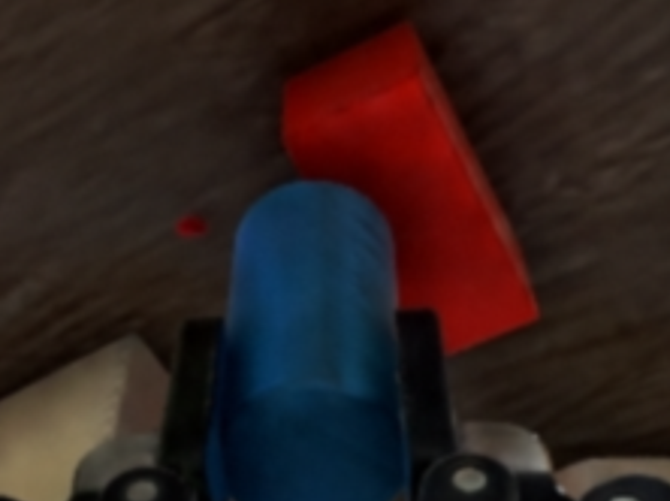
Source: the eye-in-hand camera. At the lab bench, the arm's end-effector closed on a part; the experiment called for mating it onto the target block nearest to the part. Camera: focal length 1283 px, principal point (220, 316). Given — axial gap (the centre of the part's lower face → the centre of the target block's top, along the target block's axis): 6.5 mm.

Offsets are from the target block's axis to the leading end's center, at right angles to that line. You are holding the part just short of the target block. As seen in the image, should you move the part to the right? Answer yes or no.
Yes
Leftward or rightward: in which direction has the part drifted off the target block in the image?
Leftward
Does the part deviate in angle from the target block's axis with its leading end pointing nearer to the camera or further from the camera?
nearer
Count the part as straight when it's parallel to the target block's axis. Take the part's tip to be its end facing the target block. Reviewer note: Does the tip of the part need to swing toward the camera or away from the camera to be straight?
The tip needs to swing 3° away from the camera.
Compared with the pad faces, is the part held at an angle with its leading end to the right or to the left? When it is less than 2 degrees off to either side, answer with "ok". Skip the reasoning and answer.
ok
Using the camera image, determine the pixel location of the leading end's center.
(314, 247)
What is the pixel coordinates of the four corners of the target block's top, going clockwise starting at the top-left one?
(278, 140), (419, 73), (541, 320), (410, 372)
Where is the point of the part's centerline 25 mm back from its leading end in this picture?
(312, 326)
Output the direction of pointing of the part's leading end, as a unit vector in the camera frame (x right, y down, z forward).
[0.07, -0.58, 0.81]
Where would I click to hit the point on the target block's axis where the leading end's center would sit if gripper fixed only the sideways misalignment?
(416, 250)
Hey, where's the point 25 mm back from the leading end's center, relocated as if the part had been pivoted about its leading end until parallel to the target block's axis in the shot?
(313, 319)
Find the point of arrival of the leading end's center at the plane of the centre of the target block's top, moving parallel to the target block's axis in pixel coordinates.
(314, 231)
